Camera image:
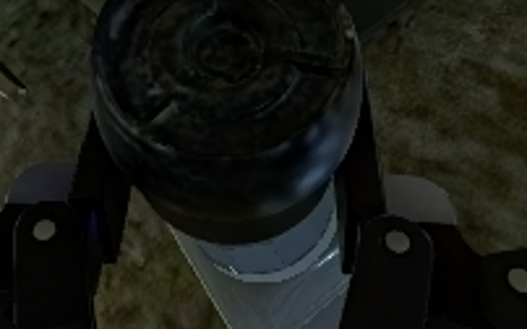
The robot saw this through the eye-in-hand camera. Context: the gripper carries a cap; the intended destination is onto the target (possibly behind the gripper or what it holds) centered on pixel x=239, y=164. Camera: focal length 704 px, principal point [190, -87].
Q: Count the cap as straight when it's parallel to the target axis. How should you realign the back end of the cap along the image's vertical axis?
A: Tilt it down
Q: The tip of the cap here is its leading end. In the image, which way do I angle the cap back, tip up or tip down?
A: Tip up
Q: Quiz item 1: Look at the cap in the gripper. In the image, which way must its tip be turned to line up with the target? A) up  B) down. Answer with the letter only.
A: A
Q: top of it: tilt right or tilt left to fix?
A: left
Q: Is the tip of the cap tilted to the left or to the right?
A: The tip is tilted to the left.
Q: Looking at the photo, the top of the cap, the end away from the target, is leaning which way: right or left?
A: right
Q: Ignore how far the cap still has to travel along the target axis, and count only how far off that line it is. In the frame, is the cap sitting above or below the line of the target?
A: Below
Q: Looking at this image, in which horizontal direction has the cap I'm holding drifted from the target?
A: To the right.
